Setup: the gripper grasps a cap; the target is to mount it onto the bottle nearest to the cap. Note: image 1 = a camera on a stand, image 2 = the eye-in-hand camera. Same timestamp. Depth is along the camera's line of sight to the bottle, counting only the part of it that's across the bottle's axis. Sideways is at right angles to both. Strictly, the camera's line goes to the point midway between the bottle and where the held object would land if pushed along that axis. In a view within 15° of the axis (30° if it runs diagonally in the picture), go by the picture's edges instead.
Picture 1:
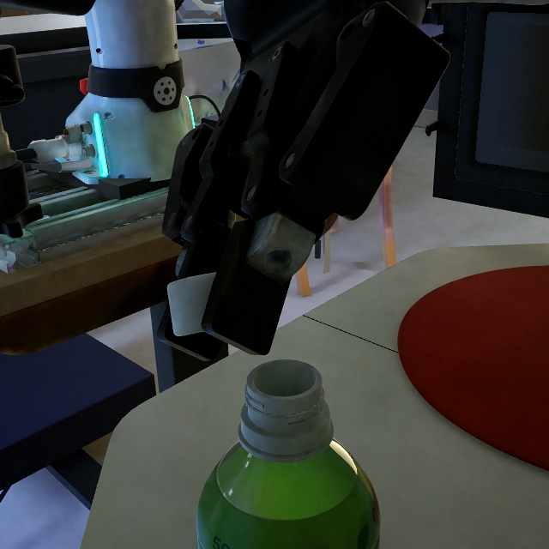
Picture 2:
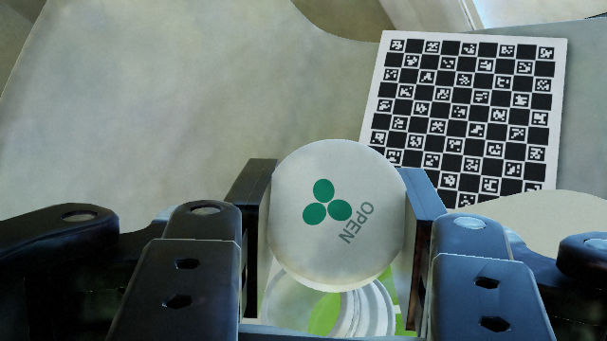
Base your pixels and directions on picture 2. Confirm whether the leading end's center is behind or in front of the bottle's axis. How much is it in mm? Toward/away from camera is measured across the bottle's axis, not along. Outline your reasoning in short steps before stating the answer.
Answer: Picture 2: leading end at (334,225), bottle at (302,305)
Picture 1: leading end at (220,329), bottle at (284,378)
Let g be the gap along the axis, d the offset away from picture 2's camera, and s the offset downward in picture 2
s ≈ -19.8 mm
In picture 2 it looks 1.8 mm out along the axis: 0.54 g + 0.83 d + 0.1 s = 1.8
In picture 1 it looks 16.4 mm out along the axis: 0.84 g - 0.53 d + 0.05 s = 16.4
Solving: g = 16.7 mm, d = -6.3 mm
=> In front, 6.3 mm
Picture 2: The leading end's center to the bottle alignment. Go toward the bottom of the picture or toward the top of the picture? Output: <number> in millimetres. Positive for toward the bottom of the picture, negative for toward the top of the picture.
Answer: 19.8
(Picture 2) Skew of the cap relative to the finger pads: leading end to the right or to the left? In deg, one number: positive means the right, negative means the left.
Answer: 0
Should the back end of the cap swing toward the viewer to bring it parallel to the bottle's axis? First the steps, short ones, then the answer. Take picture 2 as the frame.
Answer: Leading end at (334,225)
10 mm back along its center line: (335,215)
If it were straight, that would be at (313,208)
The difference has a component of 18.9 px toward the viewer
At about 3.88 px/mm, that's 18.9 / 3.88 = 4.9 mm
Its back end leans asin(4.9 / 10) = 29° that way, so its leading end points away from the viewer
=> No
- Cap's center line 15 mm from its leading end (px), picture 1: (212,283)
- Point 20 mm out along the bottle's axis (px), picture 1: (282,324)
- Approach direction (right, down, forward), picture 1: [0.03, 0.91, 0.41]
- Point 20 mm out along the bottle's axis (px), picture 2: (259,282)
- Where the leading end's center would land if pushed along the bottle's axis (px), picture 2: (364,249)
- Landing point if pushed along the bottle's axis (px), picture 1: (223,373)
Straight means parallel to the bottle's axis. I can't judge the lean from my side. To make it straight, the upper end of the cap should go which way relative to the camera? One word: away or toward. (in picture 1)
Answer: toward
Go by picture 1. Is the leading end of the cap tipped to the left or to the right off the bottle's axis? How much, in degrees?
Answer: Right, 7°
